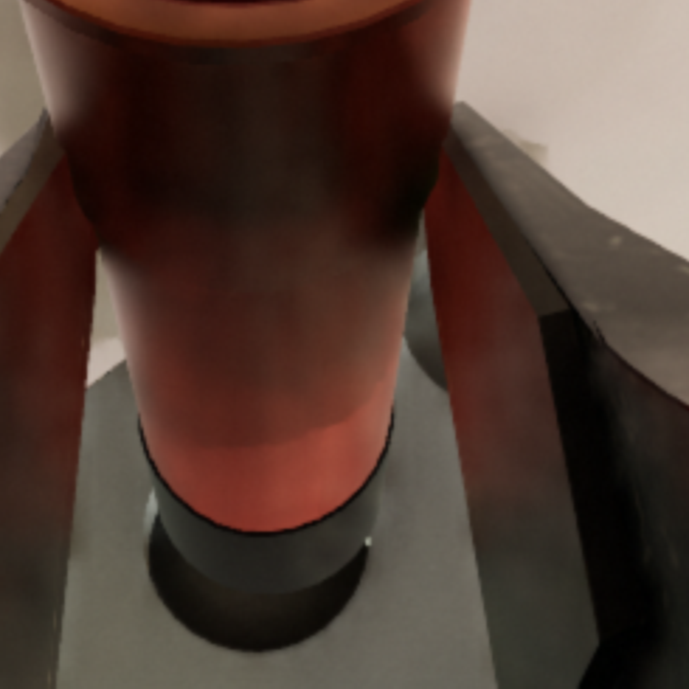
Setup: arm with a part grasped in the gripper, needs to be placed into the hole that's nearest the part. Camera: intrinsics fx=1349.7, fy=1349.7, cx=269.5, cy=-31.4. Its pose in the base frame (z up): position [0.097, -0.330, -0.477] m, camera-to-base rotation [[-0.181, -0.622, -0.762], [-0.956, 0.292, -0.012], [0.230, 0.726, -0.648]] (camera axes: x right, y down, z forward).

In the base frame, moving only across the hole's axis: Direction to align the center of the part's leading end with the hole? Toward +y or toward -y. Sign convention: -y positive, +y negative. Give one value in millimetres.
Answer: -2.4

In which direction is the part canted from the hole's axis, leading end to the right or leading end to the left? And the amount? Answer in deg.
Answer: 0 degrees

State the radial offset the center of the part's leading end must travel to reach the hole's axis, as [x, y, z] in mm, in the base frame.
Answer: [0.4, 2.4, -0.5]

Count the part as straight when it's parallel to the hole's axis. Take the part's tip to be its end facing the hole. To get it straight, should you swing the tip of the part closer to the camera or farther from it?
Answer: farther

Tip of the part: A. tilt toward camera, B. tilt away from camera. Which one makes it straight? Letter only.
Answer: B

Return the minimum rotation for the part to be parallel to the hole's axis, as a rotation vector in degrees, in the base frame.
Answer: [0, -2, 1]

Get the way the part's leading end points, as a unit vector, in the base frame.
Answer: [-0.98, 0.18, 0.04]

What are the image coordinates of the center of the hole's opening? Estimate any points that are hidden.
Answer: (256, 529)

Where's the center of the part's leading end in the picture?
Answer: (269, 475)

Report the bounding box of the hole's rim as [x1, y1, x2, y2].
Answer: [142, 419, 369, 652]

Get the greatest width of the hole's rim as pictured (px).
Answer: 233

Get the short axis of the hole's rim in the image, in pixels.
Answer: 225

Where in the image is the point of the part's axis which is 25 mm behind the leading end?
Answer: (265, 400)

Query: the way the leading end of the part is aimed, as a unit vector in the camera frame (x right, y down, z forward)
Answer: [0.02, 0.69, 0.72]

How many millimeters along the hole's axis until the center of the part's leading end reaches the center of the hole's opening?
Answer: 22.9 mm

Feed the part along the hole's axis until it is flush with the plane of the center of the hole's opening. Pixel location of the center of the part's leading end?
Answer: (271, 528)
